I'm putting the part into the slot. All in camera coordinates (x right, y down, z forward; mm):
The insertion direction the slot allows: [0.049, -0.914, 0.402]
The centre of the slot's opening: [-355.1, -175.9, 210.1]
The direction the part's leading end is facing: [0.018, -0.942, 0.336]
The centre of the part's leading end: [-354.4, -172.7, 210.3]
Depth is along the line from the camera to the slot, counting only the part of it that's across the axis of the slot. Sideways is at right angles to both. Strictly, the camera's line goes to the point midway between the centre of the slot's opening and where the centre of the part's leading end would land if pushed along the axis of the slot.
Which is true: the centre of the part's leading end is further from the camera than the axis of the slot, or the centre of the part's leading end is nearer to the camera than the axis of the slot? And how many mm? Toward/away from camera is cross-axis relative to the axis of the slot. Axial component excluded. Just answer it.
nearer, 0.4 mm
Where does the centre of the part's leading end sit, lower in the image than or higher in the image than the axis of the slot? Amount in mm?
lower, 1.7 mm
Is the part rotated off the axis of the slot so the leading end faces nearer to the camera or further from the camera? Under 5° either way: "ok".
ok
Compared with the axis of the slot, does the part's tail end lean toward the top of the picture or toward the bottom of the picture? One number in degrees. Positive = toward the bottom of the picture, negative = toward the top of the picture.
4
